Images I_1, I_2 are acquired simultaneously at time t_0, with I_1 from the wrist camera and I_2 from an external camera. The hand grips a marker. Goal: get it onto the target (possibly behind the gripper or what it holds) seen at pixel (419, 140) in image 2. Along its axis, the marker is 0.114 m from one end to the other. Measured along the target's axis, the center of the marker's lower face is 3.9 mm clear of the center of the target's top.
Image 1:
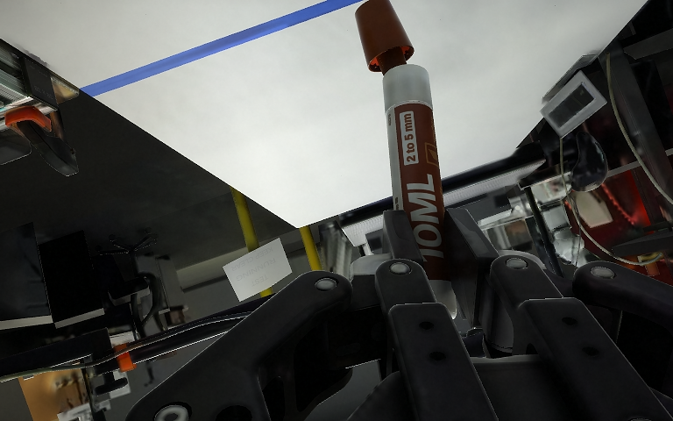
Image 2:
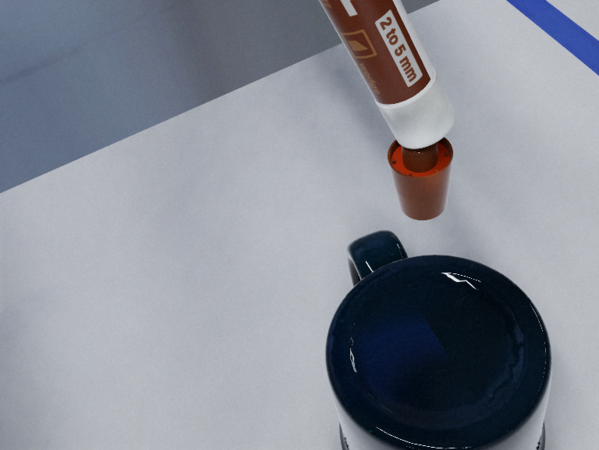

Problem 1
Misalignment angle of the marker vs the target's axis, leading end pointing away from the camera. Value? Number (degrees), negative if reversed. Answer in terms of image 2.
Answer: -5
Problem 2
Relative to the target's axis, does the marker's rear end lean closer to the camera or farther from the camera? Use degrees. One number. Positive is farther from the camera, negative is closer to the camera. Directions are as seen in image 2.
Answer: +5
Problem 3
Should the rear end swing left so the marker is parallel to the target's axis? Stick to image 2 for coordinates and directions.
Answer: No
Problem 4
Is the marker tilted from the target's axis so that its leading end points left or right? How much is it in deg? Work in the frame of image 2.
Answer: 19 deg right
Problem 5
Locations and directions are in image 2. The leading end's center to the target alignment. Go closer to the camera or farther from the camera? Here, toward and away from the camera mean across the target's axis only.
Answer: Closer
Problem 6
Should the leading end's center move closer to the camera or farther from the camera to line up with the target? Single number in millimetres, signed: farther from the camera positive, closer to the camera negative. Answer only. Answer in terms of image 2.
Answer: -1.5
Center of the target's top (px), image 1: (395, 71)
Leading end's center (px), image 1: (405, 78)
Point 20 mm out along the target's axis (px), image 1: (413, 118)
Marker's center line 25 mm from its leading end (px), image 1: (411, 135)
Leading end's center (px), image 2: (425, 126)
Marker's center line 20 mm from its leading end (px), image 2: (397, 72)
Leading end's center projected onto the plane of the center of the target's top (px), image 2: (426, 136)
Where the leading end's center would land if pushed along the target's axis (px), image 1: (402, 69)
